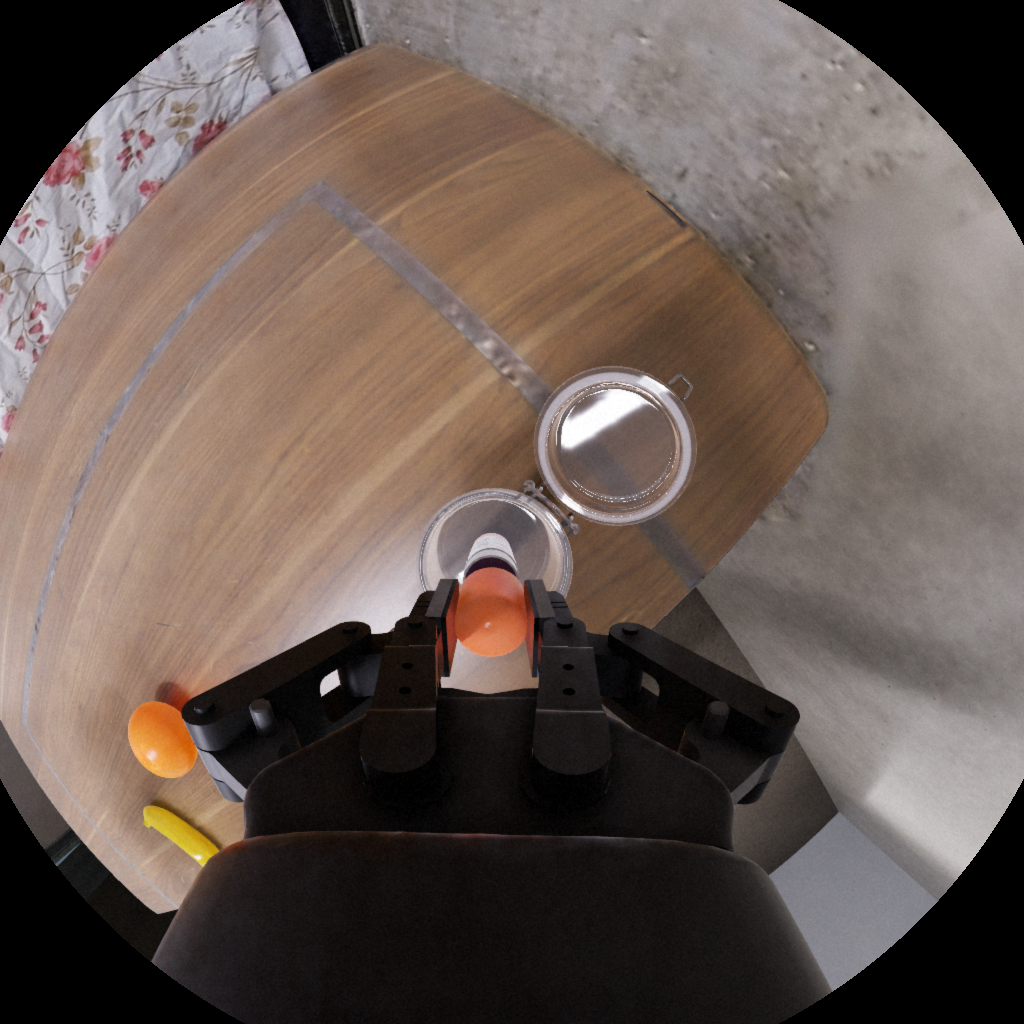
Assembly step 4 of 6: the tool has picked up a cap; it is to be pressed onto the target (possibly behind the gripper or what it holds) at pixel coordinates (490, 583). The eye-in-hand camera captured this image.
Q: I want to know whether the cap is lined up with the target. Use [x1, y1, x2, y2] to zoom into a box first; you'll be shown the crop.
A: [420, 510, 550, 640]
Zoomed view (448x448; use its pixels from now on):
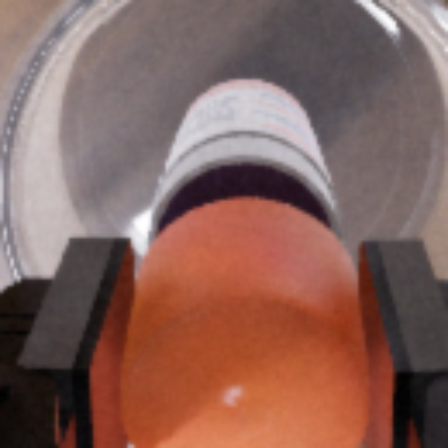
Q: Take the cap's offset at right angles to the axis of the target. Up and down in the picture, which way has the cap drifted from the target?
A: Down
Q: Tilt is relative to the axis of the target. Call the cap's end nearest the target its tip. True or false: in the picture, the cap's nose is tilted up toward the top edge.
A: True
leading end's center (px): (247, 300)
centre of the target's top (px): (244, 253)
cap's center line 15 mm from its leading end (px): (245, 362)
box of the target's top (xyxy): [145, 155, 343, 346]
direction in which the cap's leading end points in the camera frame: [-0.04, -0.26, 0.97]
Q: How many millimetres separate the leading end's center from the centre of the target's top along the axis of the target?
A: Can't tell exactly when looking along the axis: roughly 0 to 12 mm. A side view would settle it.
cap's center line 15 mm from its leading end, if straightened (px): (247, 334)
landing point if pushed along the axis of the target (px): (247, 282)
